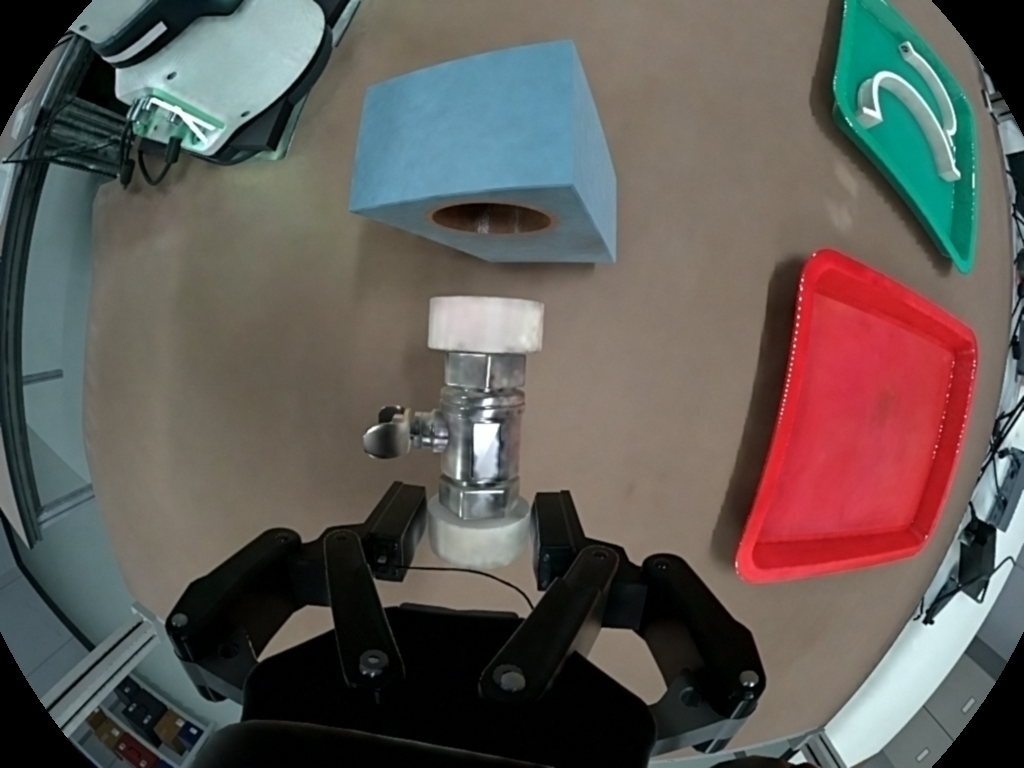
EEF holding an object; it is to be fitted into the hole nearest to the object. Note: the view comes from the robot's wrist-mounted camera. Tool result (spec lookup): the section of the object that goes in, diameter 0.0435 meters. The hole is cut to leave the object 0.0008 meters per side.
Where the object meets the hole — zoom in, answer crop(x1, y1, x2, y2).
crop(230, 80, 780, 630)
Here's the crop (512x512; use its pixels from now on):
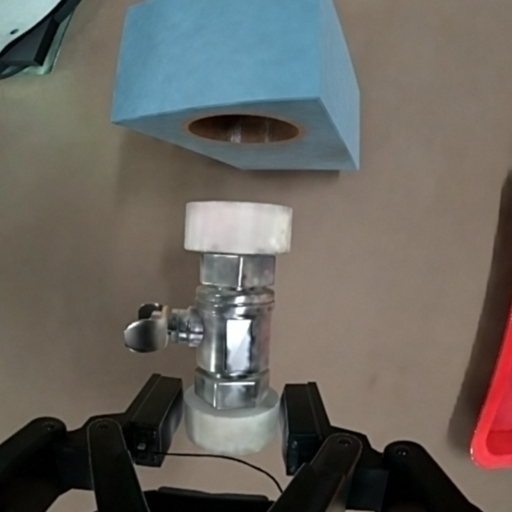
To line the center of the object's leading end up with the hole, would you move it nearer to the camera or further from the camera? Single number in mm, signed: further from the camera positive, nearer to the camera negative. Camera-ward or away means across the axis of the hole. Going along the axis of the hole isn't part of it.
-4.2
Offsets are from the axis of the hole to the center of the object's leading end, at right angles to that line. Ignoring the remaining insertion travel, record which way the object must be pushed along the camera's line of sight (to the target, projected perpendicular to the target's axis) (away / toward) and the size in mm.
Toward, 4.2 mm
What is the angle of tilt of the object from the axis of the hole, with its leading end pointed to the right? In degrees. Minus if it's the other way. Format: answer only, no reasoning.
1
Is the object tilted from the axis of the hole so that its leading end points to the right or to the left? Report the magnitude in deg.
Right, 1°
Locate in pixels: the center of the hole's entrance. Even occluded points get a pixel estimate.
[243, 130]
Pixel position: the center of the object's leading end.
[239, 205]
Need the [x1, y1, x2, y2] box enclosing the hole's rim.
[187, 114, 299, 142]
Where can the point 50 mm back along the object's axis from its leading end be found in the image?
[234, 324]
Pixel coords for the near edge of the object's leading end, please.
[239, 201]
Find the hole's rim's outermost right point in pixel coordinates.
[298, 134]
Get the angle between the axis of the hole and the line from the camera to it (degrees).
75°
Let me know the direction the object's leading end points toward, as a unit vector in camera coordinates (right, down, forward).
[0.05, -0.99, -0.14]
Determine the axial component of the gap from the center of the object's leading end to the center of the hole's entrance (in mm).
31.0 mm
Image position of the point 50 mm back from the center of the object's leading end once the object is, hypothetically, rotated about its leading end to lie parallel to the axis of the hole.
[235, 324]
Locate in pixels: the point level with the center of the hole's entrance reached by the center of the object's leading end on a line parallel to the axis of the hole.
[242, 133]
